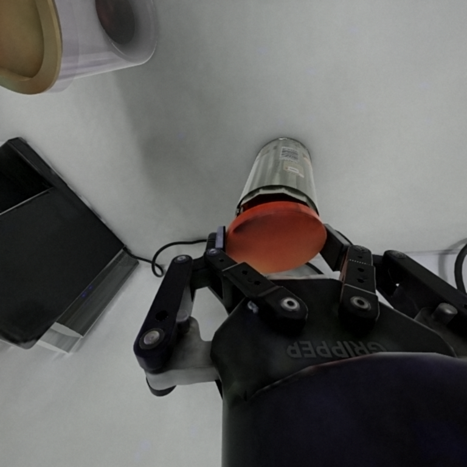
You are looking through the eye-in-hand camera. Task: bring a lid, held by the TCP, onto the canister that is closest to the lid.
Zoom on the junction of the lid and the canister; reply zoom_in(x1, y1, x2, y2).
zoom_in(190, 150, 360, 320)
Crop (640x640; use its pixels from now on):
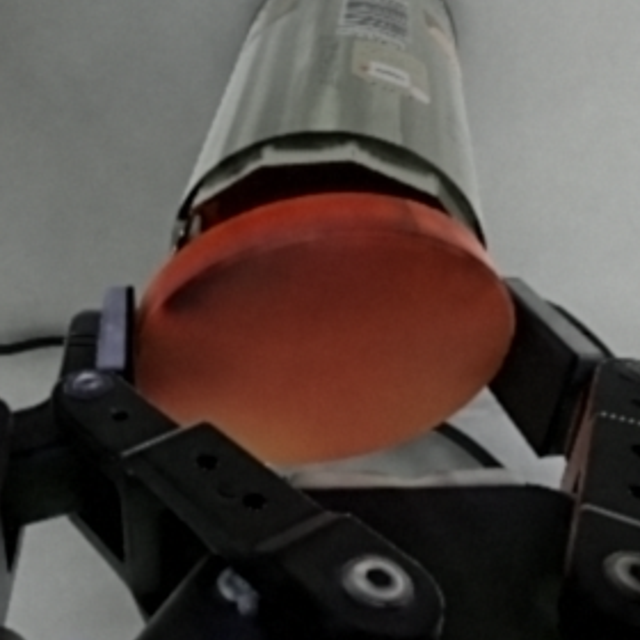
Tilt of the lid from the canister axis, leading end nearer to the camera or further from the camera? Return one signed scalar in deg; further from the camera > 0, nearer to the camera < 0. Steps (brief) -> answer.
Leading end at [310, 332]
10 mm back along its center line: [318, 370]
If it were straight, that would be at [306, 365]
The difference has a component of 4.1 px further from the camera
At about 3.45 px/mm, that's 4.1 / 3.45 = 1.2 mm
Its back end leans asin(1.2 / 10) = 7° that way, so its leading end points nearer to the camera
=> -7
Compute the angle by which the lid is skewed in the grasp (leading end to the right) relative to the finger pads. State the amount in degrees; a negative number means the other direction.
0
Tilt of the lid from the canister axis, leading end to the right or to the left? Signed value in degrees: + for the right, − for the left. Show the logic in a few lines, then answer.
Leading end at [310, 332]
10 mm back along its center line: [318, 370]
If it were straight, that would be at [306, 365]
The difference has a component of 13.0 px to the right
At about 5.0 px/mm, that's 13.0 / 5.0 = 2.6 mm
Its back end leans asin(2.6 / 10) = 15° that way, so its leading end points to the left
=> -15
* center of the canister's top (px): [316, 294]
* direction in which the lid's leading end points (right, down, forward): [-0.03, -0.75, 0.66]
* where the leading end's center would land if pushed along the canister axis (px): [315, 292]
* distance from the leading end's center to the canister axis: 0.6 mm
